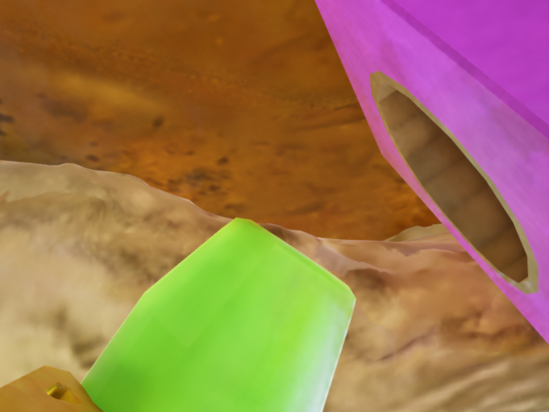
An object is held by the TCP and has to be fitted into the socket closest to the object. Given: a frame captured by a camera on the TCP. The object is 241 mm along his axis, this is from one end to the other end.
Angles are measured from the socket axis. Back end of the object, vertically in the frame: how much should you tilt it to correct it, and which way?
22°, up
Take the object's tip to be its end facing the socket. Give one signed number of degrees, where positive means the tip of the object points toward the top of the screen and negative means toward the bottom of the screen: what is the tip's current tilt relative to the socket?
22
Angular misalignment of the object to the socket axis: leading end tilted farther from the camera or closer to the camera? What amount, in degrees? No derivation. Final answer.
Farther, 5°
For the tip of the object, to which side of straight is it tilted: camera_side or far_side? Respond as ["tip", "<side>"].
["tip", "far_side"]
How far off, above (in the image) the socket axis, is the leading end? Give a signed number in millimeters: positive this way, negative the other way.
4
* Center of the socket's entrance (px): [447, 183]
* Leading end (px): [299, 252]
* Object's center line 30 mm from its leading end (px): [197, 404]
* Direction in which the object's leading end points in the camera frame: [0.56, -0.83, 0.04]
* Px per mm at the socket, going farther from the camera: 1.3
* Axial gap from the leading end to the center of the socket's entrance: 26 mm
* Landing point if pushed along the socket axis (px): [433, 160]
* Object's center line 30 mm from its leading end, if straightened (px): [156, 351]
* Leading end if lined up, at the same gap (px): [315, 274]
